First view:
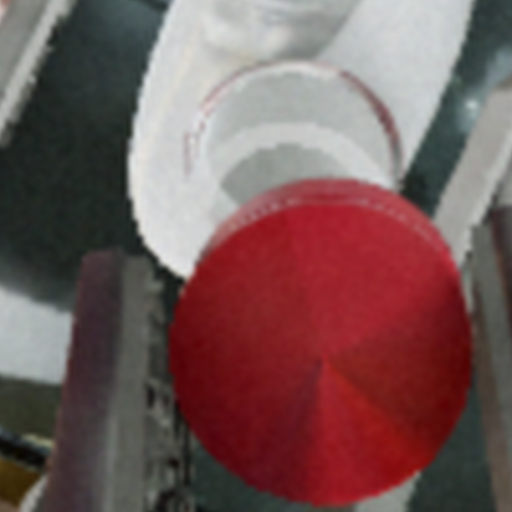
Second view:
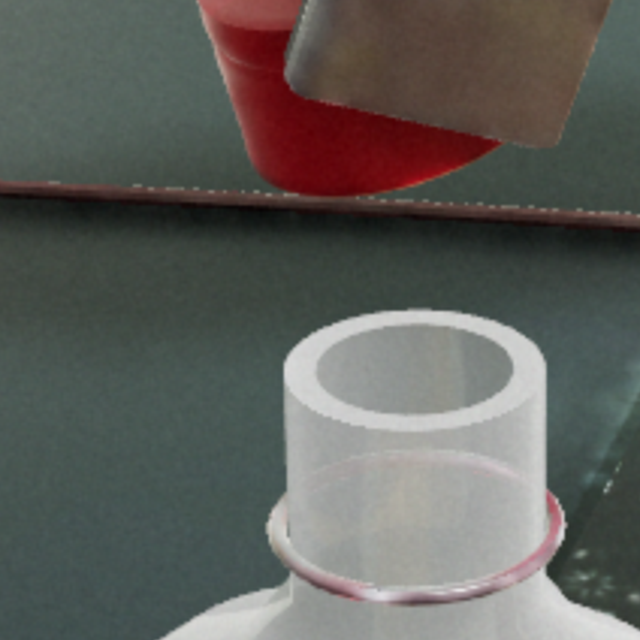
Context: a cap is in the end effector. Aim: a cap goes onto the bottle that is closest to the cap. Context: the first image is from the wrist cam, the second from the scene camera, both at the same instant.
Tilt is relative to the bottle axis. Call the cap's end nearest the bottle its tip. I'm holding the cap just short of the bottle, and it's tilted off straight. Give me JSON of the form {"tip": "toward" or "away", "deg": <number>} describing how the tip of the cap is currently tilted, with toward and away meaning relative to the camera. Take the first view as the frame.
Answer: {"tip": "away", "deg": 16}

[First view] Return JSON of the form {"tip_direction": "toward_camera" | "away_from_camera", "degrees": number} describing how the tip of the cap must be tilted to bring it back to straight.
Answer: {"tip_direction": "toward_camera", "degrees": 16}

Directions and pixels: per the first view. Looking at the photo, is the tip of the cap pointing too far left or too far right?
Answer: It's pointing too far right.

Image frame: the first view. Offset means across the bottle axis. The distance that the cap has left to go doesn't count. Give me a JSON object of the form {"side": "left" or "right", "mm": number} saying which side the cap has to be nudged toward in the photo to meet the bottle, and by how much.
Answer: {"side": "left", "mm": 4.8}

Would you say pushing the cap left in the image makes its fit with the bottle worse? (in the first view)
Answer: No

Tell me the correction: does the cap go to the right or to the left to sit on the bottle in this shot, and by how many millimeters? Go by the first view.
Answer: To the left, 4.8 millimeters
